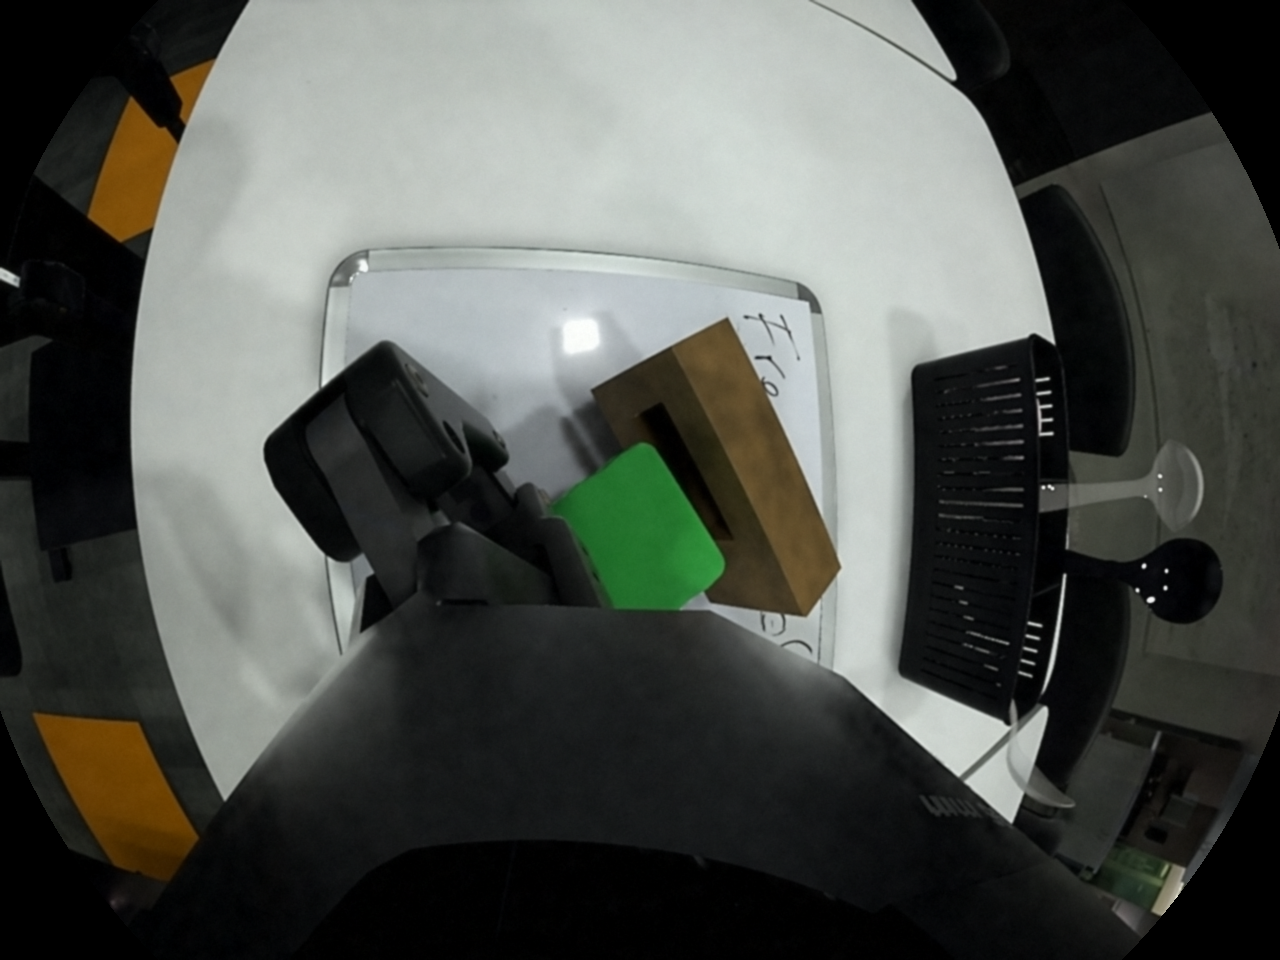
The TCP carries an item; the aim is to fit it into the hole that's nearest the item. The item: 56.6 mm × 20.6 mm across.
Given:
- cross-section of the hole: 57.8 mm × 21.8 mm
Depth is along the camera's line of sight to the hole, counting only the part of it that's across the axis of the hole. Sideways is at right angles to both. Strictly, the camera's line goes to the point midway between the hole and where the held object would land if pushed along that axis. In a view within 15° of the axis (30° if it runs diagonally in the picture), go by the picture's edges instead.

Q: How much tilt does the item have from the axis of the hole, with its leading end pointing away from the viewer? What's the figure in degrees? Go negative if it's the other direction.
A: -17
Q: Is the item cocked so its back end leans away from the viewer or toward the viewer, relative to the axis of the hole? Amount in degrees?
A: away, 17 deg
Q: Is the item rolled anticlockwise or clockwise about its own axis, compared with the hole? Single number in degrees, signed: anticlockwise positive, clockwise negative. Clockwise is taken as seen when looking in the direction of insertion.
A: 4
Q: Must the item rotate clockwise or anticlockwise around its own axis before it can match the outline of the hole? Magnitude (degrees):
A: clockwise, 4 deg
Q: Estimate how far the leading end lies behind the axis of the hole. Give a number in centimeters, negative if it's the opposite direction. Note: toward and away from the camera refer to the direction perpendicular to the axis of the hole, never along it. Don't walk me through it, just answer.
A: -0.05
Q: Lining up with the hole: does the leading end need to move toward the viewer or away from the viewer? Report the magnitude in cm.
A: away, 0.05 cm
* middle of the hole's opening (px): (681, 477)
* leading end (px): (681, 503)
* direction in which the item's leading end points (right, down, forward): [0.79, -0.56, 0.24]
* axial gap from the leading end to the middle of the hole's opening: 0.79 cm
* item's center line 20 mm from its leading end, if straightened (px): (643, 535)
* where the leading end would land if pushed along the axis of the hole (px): (694, 491)
